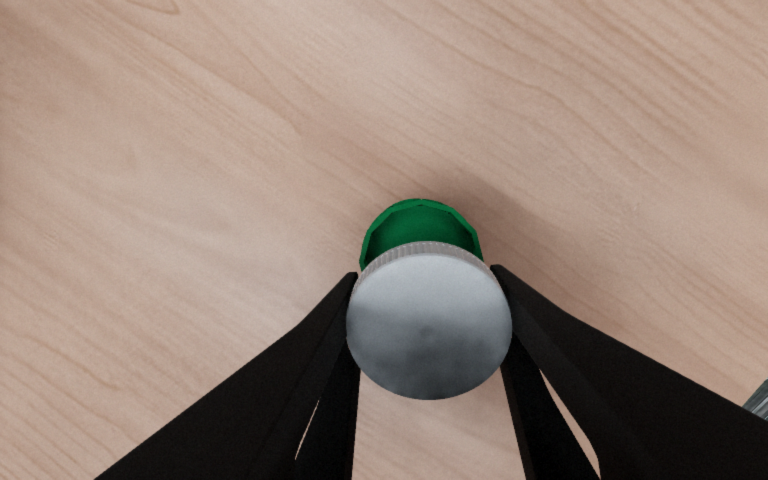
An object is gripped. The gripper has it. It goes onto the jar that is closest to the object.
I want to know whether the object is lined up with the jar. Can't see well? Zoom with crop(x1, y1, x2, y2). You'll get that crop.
crop(170, 100, 520, 450)
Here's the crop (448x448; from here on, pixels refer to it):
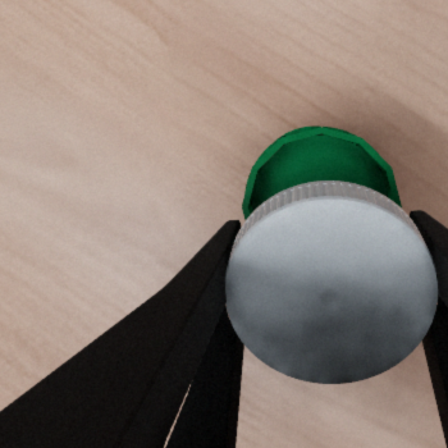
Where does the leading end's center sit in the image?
(327, 274)
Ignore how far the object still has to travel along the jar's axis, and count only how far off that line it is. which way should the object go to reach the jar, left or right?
left
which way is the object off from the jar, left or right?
right
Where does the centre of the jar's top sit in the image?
(320, 207)
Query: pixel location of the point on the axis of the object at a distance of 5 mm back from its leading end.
(328, 286)
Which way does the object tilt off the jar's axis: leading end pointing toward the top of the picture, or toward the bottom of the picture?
up
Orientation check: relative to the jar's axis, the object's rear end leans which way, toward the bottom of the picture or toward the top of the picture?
down
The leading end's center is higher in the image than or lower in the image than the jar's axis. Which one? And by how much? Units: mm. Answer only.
lower, 12.8 mm
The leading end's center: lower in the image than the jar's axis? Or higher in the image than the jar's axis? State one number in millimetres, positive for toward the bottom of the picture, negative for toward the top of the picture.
12.8
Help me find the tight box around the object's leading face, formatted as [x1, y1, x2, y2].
[230, 180, 428, 356]
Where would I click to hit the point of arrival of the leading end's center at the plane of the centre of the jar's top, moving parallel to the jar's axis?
(325, 264)
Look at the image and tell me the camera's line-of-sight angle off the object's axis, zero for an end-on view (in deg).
30 degrees
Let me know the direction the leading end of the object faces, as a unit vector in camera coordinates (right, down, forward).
[0.06, -0.31, 0.95]
